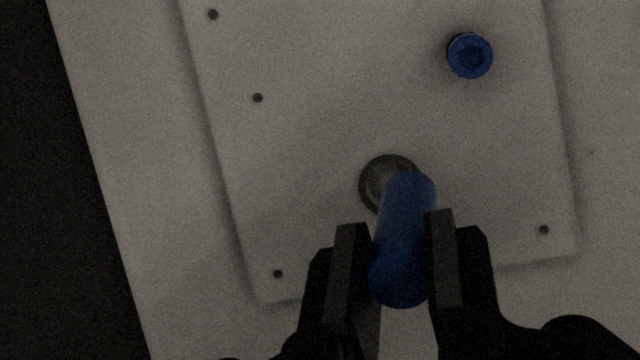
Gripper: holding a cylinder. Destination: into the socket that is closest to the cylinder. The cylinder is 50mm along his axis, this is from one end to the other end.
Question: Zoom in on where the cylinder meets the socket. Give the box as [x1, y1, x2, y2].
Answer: [330, 120, 530, 320]
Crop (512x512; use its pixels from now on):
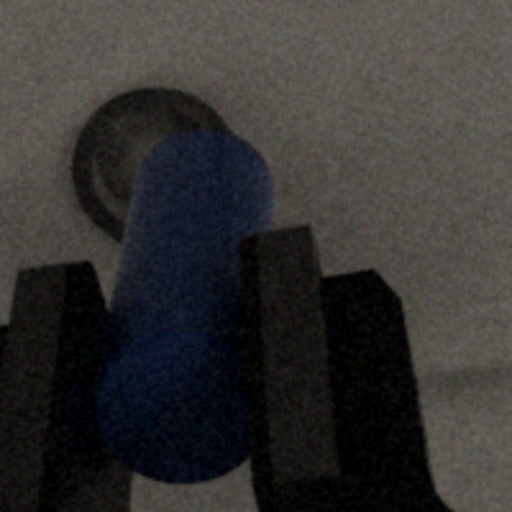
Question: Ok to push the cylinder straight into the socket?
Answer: No. Swing the cylinder's tail end 8° up in the image, pivoting on its leading end. Move the cylinder 6.5 mm left and 4.5 mm down in the image. Then slide it straight in.
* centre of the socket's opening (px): (156, 170)
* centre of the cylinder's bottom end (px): (204, 190)
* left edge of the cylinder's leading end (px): (134, 188)
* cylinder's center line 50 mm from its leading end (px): (185, 407)
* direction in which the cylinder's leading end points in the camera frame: [0.14, -0.38, 0.91]
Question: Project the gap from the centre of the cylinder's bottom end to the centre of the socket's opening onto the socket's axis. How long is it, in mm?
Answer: Hard to tell when looking along the axis: roughly 16 to 42 mm. A side view would help.
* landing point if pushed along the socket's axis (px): (208, 138)
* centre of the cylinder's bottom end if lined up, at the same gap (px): (146, 226)
